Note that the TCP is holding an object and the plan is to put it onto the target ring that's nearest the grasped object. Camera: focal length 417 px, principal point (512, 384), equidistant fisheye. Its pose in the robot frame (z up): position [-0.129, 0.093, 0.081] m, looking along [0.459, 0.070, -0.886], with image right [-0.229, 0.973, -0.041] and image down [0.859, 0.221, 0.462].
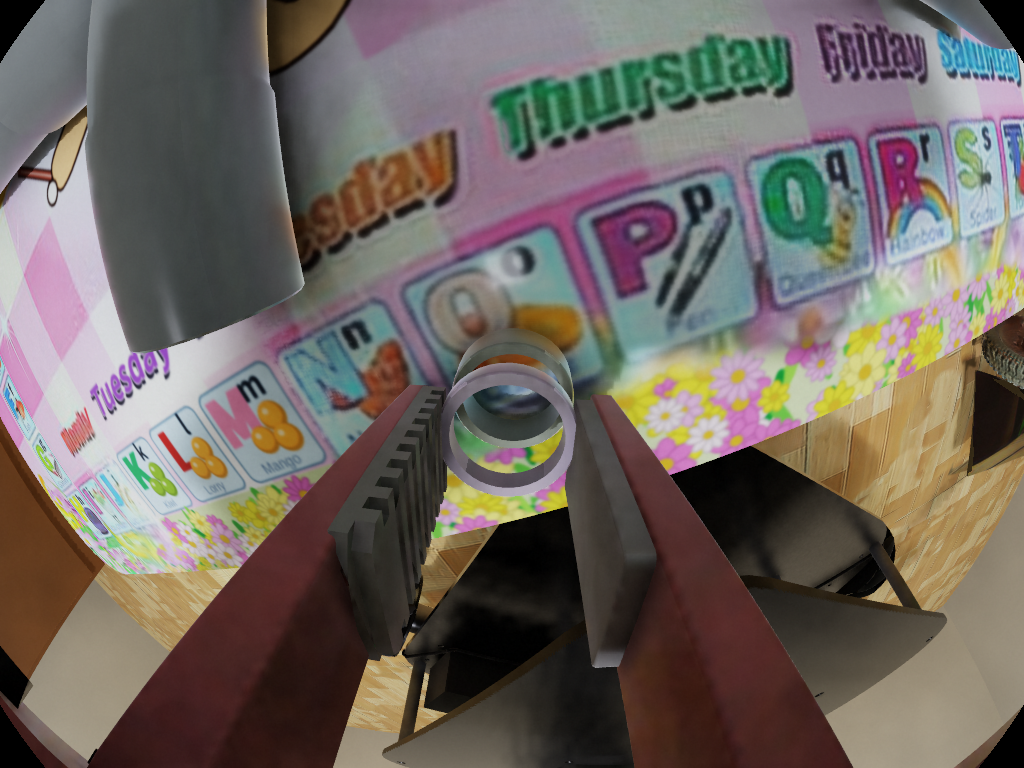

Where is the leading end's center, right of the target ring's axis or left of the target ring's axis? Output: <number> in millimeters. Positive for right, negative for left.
-0.4

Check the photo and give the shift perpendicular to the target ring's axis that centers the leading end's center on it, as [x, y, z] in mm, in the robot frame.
[0.3, 0.4, 0.0]

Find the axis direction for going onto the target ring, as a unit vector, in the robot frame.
[0.00, 0.00, -1.00]

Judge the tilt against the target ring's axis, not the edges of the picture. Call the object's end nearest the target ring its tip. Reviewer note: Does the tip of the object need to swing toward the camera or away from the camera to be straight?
The tip needs to swing 7° toward the camera.

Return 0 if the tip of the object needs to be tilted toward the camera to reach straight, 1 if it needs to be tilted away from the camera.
0

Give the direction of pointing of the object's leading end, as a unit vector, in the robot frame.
[0.12, 0.01, -0.99]

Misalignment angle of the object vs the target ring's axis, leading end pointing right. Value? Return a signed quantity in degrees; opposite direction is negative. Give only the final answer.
0

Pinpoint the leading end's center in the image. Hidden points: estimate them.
(508, 426)

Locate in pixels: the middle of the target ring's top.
(512, 400)

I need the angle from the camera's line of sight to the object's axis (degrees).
26°

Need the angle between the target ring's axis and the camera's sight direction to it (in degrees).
30°

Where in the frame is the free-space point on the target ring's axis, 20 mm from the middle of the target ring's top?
(507, 462)

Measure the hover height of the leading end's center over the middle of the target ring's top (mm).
10.2 mm

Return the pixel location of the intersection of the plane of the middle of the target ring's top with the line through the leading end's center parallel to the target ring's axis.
(510, 398)
